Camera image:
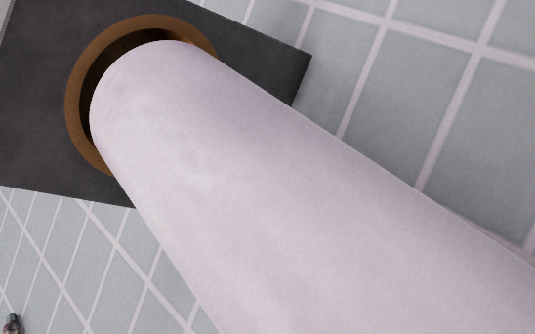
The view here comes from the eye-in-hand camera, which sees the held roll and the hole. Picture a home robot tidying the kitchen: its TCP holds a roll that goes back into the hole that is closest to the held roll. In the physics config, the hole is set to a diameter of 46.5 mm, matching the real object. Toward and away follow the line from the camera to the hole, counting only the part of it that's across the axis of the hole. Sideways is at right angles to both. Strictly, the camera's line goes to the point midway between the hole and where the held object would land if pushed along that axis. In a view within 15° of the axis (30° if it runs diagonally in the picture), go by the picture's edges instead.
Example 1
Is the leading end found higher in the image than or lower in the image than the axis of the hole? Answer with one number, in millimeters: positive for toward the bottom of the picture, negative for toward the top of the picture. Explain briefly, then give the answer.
Leading end at (162, 111), hole at (149, 100)
Gap along the axis ≈ 10.4 mm
Pushed straight in, it lands at (148, 101)
Its miss has a component of 2.1 px toward the bottom of the picture
Scale that way ≈ 3.11 px/mm
Offset = 2.1 / 3.11 = 0.7 mm
Answer: 0.7
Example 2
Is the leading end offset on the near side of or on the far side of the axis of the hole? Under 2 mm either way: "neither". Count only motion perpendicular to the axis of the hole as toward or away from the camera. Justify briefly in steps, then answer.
Leading end at (162, 111), hole at (149, 100)
Gap along the axis ≈ 10.4 mm
Pushed straight in, it lands at (148, 101)
Its miss has a component of 0.7 px to the near side
Scale that way ≈ 2.74 px/mm
Offset = 0.7 / 2.74 = 0.3 mm
Answer: neither
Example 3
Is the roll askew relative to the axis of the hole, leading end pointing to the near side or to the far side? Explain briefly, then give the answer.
If it were straight, the roll would be seen about 32° from end-on
It's seen about 27° from end-on
Its back end leans 32 - 27 = 5° to the near side, so its leading end points to the far side
Answer: Far side
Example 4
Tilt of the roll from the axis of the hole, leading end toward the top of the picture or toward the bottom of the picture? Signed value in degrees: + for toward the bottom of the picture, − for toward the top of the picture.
-4
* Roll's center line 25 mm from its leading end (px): (191, 140)
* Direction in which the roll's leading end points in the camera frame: [-0.45, -0.39, 0.80]
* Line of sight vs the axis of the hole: 30°
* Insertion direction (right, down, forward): [-0.56, -0.37, 0.74]
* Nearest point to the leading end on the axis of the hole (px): (164, 110)
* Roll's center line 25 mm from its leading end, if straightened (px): (201, 139)
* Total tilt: 7°
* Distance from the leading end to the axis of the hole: 0.7 mm
